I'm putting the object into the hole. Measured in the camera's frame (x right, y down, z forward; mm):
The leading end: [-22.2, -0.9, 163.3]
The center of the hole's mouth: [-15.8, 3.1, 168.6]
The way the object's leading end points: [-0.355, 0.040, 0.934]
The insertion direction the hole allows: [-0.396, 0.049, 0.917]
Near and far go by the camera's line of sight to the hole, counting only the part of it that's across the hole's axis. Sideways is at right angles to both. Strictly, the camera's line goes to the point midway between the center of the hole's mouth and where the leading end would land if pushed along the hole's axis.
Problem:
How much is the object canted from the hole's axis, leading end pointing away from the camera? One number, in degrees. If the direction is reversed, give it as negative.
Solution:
3
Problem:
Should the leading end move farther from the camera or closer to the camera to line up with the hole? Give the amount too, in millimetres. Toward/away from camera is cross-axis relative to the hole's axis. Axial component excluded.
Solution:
7.3 mm farther
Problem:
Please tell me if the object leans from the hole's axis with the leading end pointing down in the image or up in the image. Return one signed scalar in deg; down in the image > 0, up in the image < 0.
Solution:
0
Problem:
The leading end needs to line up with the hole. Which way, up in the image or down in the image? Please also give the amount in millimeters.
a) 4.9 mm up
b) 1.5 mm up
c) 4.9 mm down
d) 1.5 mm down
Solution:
c
